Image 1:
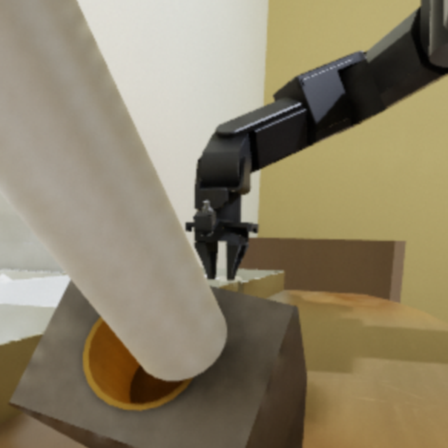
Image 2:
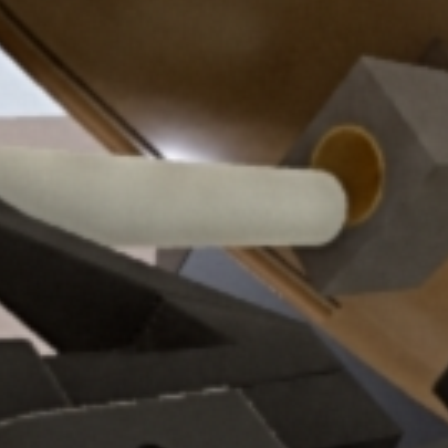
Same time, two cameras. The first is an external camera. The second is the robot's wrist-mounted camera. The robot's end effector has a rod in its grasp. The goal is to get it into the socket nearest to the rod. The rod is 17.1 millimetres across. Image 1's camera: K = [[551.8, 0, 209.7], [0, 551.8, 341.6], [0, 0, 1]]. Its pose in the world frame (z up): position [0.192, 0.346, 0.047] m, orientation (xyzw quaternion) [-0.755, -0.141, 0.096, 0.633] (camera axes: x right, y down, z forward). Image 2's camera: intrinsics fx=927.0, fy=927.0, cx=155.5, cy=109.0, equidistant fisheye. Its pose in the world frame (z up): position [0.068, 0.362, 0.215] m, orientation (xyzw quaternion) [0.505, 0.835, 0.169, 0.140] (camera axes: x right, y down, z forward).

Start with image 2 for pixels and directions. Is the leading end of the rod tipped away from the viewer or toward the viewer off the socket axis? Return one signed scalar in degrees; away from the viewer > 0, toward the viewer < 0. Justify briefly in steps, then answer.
Leading end at [316, 207]
50 mm back along its center line: [161, 203]
If it were straight, that would be at [140, 203]
The difference has a component of 19.2 px toward the viewer
At about 2.96 px/mm, that's 19.2 / 2.96 = 6.5 mm
Its rear end leans asin(6.5 / 50) = 7° that way, so its leading end points away from the viewer
So: 7
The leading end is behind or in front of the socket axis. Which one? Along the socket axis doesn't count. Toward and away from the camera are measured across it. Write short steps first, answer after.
Image 2: leading end at [316, 207], socket at [345, 175]
Image 1: leading end at [180, 337], socket at [142, 349]
Let g be the gap along the axis, d the offset away from image 2's camera, and s the offset downward in image 2
s ≈ 7.6 mm
In image 2 it looks 6.3 mm out along the axis: 0.68 g + 0.74 d - 0.02 s = 6.3
In image 1 it looks -2.6 mm out along the axis: 0.49 g - 0.85 d - 0.18 s = -2.6
Solving: g = 4.9 mm, d = 4.3 mm
So: behind
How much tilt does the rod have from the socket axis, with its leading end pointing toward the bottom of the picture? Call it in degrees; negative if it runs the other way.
0
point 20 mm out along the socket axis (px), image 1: [102, 300]
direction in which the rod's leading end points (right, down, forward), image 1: [0.26, 0.49, 0.83]
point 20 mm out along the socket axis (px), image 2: [284, 172]
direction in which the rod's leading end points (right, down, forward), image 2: [0.73, 0.09, 0.68]
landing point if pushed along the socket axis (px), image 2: [330, 207]
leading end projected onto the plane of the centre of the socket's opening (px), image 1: [186, 347]
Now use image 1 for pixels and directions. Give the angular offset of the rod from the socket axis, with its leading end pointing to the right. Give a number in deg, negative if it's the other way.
4
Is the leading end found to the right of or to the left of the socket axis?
right
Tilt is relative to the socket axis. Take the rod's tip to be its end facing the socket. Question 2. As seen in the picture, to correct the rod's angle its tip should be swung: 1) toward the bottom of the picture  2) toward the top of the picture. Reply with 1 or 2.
2
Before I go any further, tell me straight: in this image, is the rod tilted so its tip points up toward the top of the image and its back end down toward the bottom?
No
